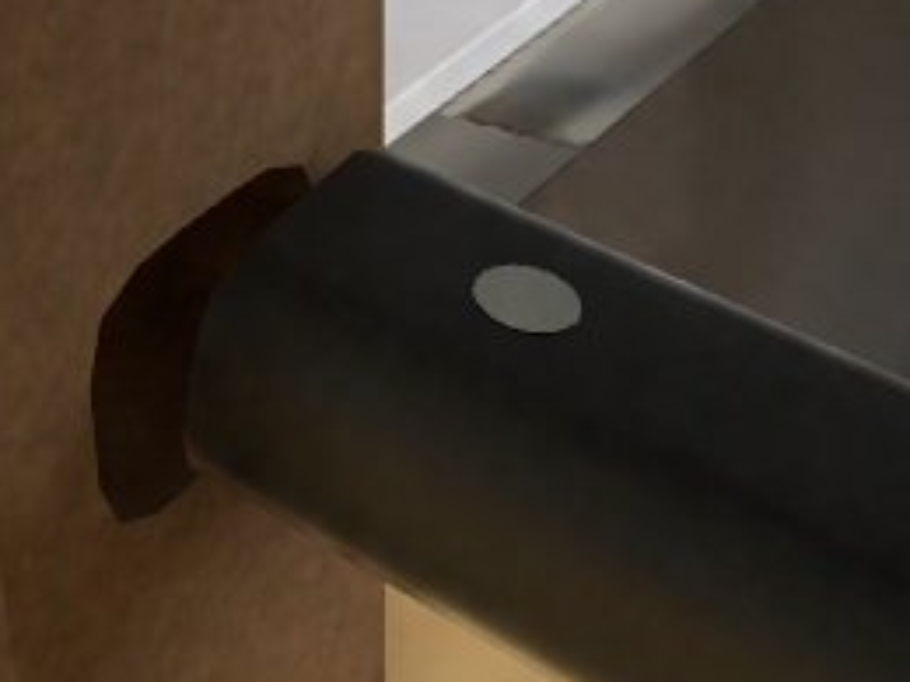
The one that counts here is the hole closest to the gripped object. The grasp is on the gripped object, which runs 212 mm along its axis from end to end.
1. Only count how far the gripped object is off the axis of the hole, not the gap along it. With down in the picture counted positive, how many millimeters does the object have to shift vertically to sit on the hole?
4.3 mm
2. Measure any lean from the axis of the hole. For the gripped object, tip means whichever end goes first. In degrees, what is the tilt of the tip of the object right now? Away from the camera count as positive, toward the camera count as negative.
-7°
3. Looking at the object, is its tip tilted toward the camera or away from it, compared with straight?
toward
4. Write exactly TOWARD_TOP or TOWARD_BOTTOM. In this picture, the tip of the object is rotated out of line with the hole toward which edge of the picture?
TOWARD_TOP
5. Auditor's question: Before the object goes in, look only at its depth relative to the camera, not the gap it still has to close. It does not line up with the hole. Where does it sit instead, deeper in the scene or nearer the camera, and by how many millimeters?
Deeper in the scene, 4.5 mm
